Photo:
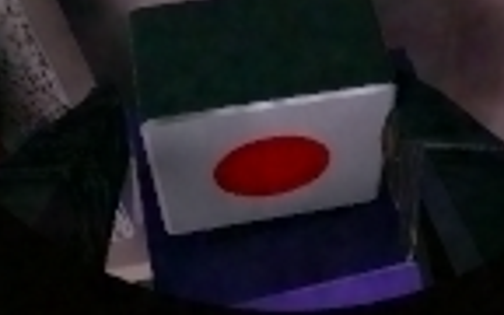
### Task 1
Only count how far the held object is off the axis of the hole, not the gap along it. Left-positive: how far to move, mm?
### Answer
-5 mm
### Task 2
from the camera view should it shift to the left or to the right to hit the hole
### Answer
to the right
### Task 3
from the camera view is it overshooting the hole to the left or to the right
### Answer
to the left
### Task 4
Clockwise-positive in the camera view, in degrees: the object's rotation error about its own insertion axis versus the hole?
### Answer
2°
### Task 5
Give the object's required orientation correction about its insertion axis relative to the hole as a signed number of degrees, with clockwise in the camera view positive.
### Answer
-2°
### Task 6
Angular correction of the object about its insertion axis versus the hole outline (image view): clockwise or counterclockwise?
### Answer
counterclockwise
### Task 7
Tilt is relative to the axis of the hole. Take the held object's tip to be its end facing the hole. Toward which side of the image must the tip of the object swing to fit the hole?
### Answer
Right
